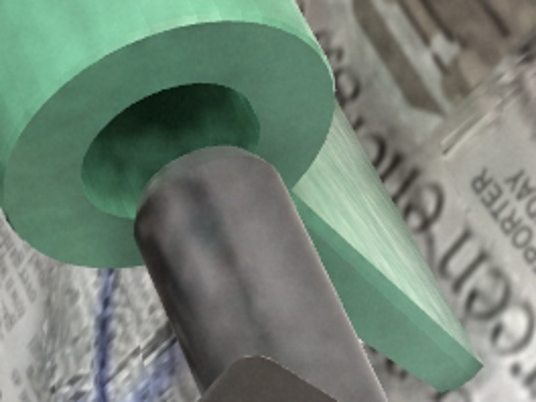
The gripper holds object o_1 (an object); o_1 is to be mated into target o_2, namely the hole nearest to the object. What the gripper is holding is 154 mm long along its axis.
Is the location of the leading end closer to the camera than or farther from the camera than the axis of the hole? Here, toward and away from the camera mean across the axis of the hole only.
Farther

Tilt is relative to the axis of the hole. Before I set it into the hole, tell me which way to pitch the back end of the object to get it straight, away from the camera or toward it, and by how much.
Toward the camera by 4°

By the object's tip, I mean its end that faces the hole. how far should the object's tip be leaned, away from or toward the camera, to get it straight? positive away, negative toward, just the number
+4°
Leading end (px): (198, 185)
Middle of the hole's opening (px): (172, 153)
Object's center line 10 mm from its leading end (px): (243, 286)
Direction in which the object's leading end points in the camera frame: [-0.36, -0.82, 0.45]
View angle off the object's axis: 58°
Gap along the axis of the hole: 2.4 mm
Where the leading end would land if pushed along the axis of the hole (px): (187, 164)
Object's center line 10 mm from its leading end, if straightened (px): (243, 281)
